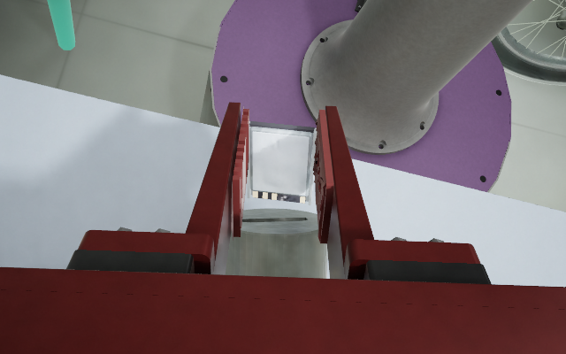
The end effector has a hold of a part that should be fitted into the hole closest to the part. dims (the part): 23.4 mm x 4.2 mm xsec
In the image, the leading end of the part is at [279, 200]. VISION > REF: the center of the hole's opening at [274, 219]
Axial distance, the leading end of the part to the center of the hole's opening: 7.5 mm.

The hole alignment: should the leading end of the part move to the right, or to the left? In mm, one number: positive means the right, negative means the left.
-1.5
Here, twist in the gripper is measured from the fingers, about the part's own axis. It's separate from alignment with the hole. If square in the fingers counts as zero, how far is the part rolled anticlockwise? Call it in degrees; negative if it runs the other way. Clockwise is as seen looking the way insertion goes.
-8
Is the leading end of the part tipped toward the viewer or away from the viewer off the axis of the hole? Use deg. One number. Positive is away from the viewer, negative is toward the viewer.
27
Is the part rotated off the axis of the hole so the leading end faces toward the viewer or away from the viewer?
Away
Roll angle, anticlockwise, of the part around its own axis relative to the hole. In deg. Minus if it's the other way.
-21
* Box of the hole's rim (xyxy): [240, 217, 308, 222]
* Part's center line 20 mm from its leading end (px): [280, 154]
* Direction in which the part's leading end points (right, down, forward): [-0.03, 0.81, 0.59]
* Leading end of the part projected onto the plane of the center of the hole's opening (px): [279, 220]
